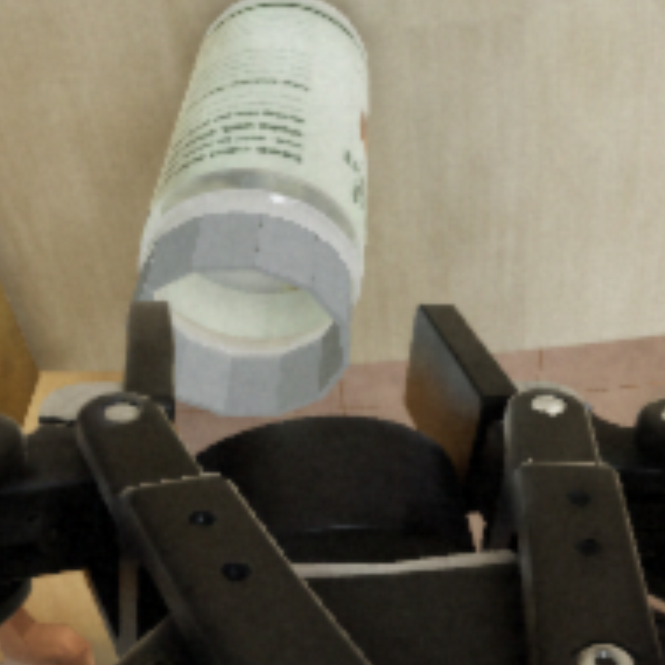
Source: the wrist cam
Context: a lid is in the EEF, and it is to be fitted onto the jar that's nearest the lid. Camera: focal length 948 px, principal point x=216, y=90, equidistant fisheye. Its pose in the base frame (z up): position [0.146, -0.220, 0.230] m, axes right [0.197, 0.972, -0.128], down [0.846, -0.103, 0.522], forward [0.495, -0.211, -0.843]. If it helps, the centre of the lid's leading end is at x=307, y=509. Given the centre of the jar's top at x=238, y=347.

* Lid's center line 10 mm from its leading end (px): x=314, y=561
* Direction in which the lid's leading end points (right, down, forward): [-0.05, -0.51, 0.86]
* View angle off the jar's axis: 48 deg
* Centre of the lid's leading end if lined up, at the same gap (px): x=212, y=506
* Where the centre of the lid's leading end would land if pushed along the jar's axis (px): x=319, y=346
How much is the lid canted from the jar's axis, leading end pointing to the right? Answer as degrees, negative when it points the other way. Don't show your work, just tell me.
-10
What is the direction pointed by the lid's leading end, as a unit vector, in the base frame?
[-0.02, -0.18, -0.98]
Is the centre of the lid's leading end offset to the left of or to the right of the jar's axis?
Right
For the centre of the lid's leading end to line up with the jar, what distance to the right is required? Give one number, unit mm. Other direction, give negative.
-15
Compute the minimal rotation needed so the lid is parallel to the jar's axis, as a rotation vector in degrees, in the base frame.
[10, -1, 0]
